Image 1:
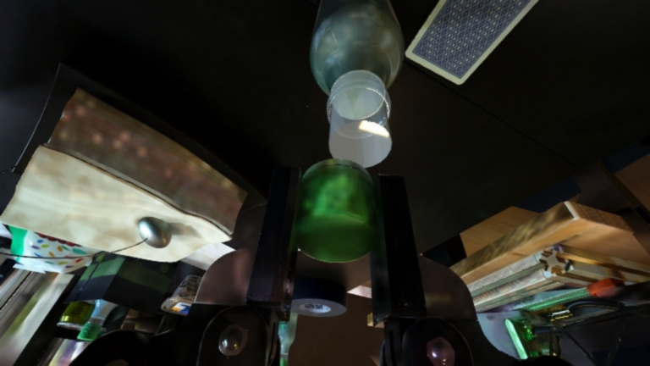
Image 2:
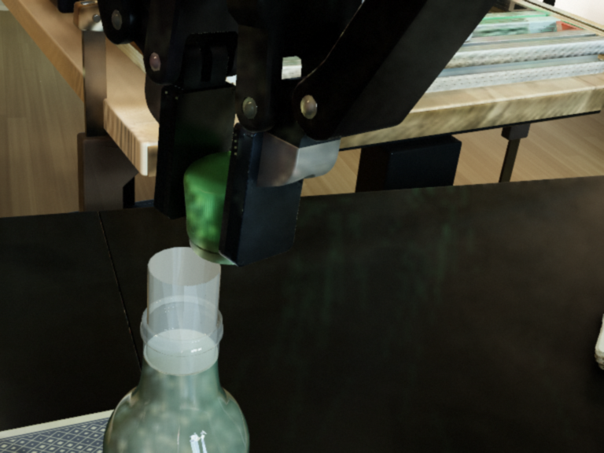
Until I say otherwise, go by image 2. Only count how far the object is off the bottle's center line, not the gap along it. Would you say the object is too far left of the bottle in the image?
No
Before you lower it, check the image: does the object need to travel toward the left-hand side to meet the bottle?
Yes
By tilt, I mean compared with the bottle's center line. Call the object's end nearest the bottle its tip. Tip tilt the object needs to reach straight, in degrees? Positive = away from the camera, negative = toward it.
-5.1°
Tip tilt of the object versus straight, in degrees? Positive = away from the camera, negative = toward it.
+5.1°
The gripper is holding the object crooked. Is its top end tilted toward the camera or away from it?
toward
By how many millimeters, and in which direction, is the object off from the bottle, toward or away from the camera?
3 mm away from the camera
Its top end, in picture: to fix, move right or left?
right
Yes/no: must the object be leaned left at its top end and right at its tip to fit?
no
